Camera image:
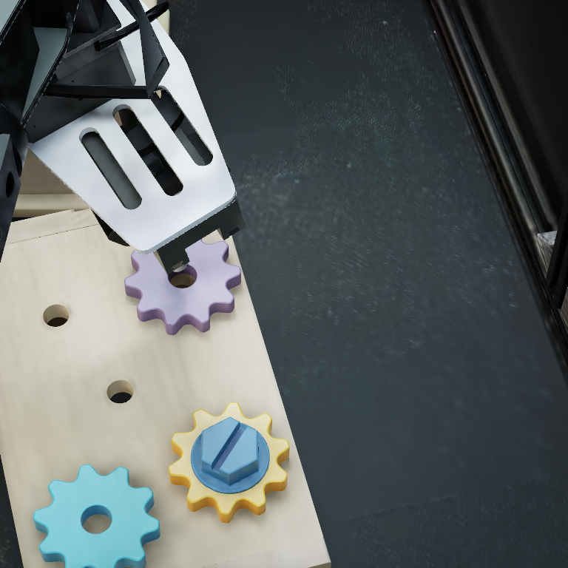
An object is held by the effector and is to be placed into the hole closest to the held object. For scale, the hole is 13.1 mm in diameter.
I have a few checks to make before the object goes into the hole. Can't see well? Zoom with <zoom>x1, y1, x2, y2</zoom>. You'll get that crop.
<zoom>130, 210, 230, 310</zoom>
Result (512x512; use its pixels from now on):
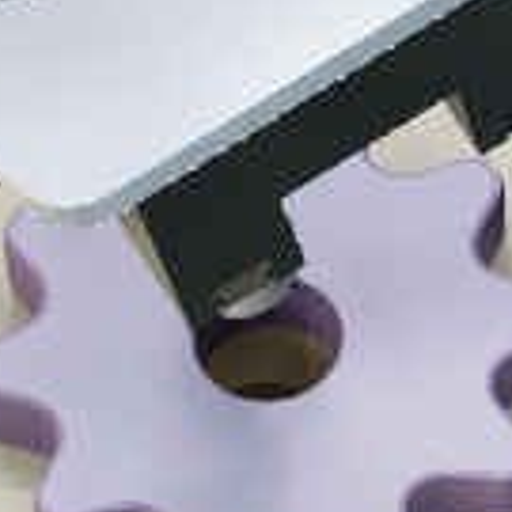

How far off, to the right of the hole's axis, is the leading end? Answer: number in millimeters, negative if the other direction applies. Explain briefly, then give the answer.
Leading end at [241, 260], hole at [268, 337]
Gap along the axis ≈ 7.2 mm
Pushed straight in, it lands at [245, 304]
Its miss has a component of 20.3 px to the left
Scale that way ≈ 11.2 px/mm
Offset = 20.3 / 11.2 = 1.8 mm
Answer: -1.8

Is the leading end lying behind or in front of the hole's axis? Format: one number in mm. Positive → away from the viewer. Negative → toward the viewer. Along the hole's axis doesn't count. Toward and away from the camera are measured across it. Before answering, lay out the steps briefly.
Leading end at [241, 260], hole at [268, 337]
Gap along the axis ≈ 7.2 mm
Pushed straight in, it lands at [245, 304]
Its miss has a component of 34.9 px away from the viewer
Scale that way ≈ 9.43 px/mm
Offset = 34.9 / 9.43 = 3.7 mm
Answer: 3.7

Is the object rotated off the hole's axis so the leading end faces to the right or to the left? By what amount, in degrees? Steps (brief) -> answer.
Leading end at [241, 260]
10 mm back along its center line: [221, 209]
If it were straight, that would be at [236, 199]
The difference has a component of 15.8 px to the left
At about 11.4 px/mm, that's 15.8 / 11.4 = 1.4 mm
Its upper end leans asin(1.4 / 10) = 8° that way, so its leading end points to the right
Answer: Right, 8°

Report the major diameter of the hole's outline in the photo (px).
147 px

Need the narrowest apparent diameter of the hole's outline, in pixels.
123 px

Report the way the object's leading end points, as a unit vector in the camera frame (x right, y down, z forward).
[0.12, 0.44, 0.89]

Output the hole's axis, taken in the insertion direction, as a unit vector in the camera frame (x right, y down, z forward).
[0.00, 0.53, 0.85]

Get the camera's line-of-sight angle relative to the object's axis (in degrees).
29°

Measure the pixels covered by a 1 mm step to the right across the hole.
11.2
